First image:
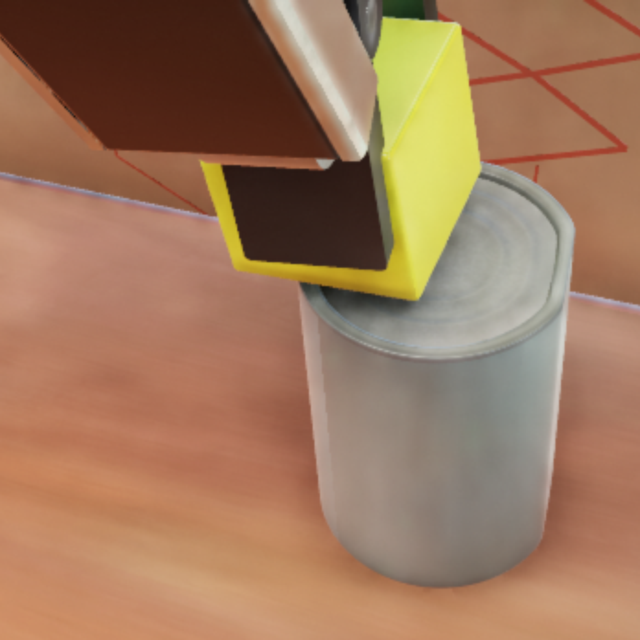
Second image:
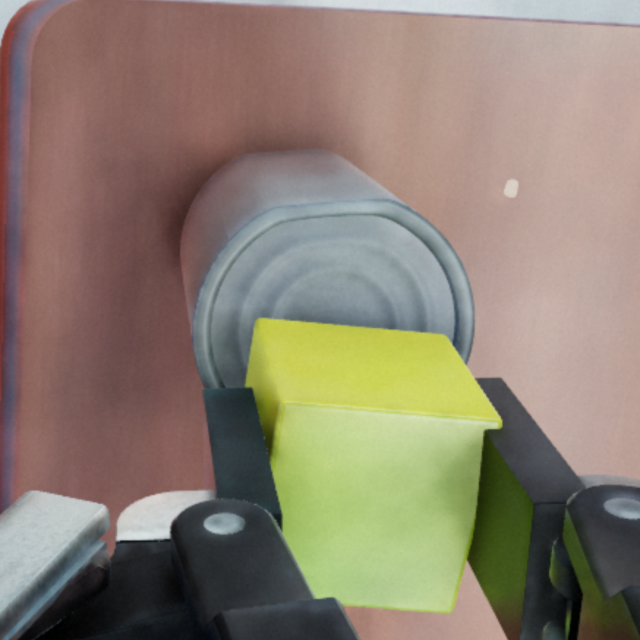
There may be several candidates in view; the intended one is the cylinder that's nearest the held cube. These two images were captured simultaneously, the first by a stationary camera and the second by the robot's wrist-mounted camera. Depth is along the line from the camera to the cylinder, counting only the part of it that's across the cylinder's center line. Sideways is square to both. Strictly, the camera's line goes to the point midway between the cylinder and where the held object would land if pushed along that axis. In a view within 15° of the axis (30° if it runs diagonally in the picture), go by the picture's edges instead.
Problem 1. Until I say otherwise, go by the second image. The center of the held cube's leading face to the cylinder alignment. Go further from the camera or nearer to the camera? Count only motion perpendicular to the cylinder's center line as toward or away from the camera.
Nearer
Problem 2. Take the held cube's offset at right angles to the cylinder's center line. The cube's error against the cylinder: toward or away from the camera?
Away
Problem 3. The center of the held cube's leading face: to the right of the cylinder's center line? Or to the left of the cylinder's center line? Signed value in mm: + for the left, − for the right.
6
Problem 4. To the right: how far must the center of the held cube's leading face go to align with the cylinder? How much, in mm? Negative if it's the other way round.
6
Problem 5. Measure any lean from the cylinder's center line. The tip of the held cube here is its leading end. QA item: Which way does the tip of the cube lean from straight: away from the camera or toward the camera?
The tip leans 7° toward the camera.
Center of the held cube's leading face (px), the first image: (358, 221)
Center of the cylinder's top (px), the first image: (435, 255)
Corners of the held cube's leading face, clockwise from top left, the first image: (304, 147), (483, 170), (418, 304), (232, 272)
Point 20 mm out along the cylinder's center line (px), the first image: (435, 159)
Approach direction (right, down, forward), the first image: [0.15, 0.66, 0.74]
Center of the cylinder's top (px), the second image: (332, 330)
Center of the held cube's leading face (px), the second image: (333, 415)
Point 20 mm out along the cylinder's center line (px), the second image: (355, 369)
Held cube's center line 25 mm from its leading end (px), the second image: (365, 498)
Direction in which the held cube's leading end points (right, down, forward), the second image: [0.00, -0.43, 0.90]
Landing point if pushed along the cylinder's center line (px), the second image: (328, 405)
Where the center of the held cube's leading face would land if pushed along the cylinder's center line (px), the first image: (359, 242)
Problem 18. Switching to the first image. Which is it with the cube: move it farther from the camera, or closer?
Move it closer to the camera, 3 mm.
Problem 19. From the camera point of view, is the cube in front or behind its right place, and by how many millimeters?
Behind, 3 mm
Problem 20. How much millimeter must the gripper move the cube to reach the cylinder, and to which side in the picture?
12 mm to the right
